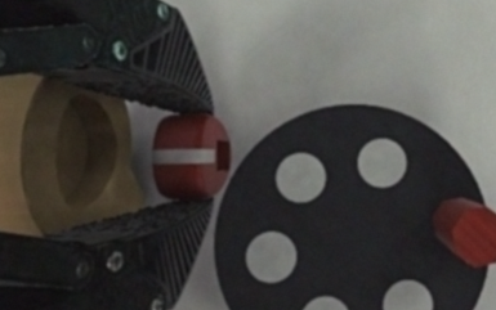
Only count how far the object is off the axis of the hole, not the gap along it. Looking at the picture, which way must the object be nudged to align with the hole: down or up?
Up
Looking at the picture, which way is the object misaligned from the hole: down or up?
Down
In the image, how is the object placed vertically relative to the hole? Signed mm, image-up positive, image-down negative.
-2.0 mm
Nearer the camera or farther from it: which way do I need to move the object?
Nearer the camera.
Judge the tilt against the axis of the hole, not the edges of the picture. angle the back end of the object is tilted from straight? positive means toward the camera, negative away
+6°
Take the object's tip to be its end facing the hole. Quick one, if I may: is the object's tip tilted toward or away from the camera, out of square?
Away
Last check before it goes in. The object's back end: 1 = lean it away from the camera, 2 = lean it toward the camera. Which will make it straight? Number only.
1
